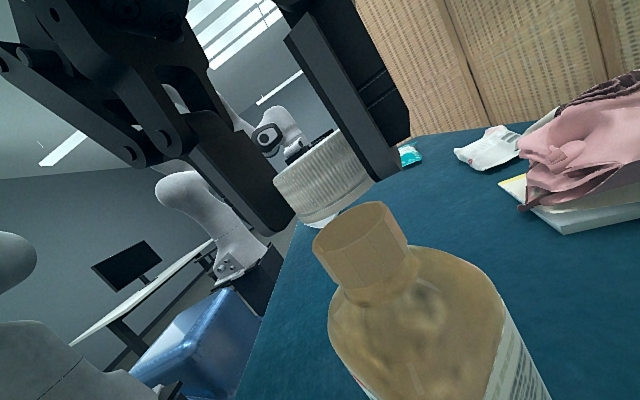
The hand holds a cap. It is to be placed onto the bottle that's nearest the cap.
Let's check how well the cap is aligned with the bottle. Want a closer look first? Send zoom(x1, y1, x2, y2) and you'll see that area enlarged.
zoom(270, 110, 430, 270)
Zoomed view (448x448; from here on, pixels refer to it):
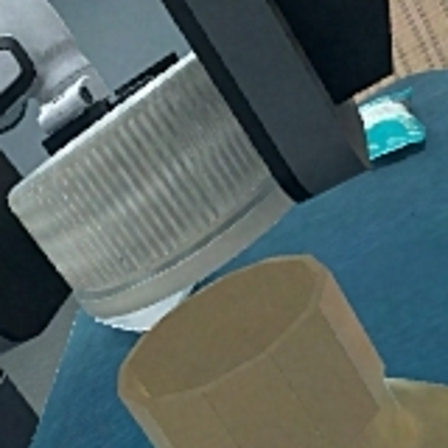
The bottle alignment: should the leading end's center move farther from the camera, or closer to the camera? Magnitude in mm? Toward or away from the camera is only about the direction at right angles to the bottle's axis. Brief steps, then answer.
Leading end at (196, 226), bottle at (215, 322)
Gap along the axis ≈ 11.9 mm
Pushed straight on, it lands at (239, 296)
Its miss has a component of 10.0 px farther from the camera
Scale that way ≈ 2.66 px/mm
Offset = 10.0 / 2.66 = 3.8 mm
So: 3.8 mm closer
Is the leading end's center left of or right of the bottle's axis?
right
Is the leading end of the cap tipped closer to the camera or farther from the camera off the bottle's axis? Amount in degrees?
3° farther
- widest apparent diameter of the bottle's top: 244 px
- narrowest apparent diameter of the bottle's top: 93 px
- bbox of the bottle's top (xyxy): [117, 254, 327, 405]
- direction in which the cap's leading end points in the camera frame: [0.58, 0.77, 0.25]
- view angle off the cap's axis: 75°
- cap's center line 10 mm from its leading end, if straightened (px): (157, 163)
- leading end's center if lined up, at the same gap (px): (169, 250)
